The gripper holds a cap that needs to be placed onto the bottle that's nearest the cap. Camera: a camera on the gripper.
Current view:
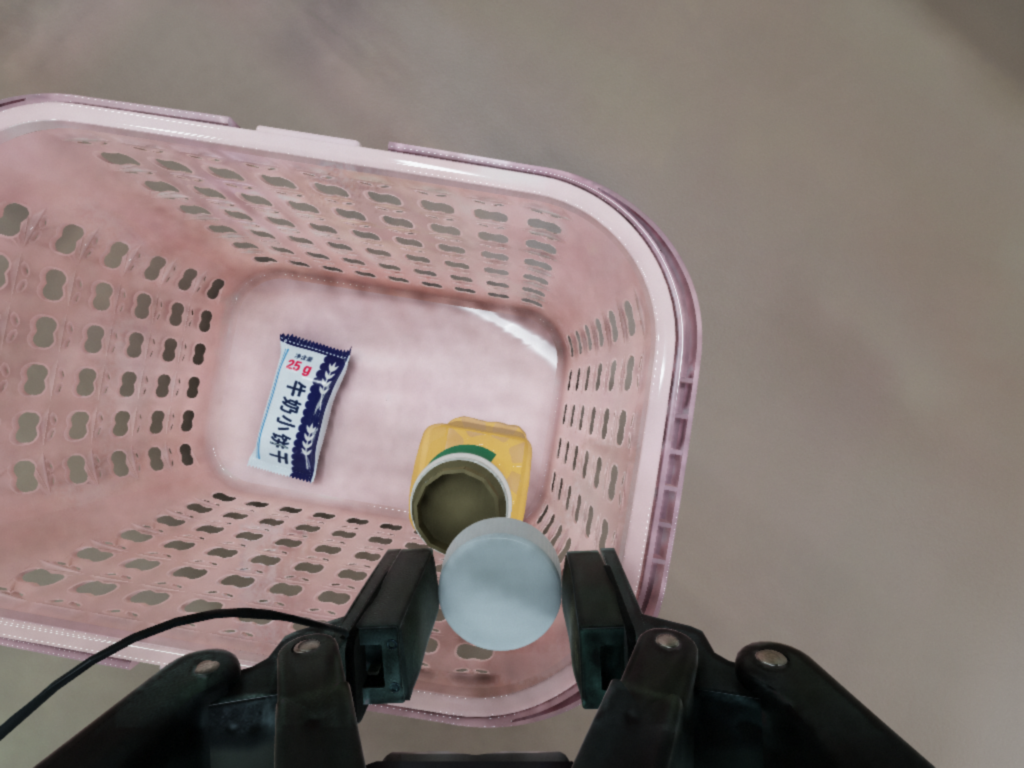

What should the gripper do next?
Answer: Swing the cap's back end 8.1 degrees toward the viewer, pivoting on its leading end. Shift the cap 21.2 mm to the left and 8.5 mm toward the viewer. Then slide it straight on.
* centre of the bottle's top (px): (456, 512)
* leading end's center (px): (501, 573)
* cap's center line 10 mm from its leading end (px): (500, 589)
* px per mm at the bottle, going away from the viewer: 2.6
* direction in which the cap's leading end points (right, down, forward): [0.02, -0.12, 0.99]
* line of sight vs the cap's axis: 27.5 degrees
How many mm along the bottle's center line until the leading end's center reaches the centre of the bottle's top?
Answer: Can't tell exactly from nearly end-on: roughly 17 to 37 mm. A look from the side would help.
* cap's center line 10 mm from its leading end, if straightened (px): (500, 585)
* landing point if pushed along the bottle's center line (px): (503, 549)
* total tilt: 8.4 degrees
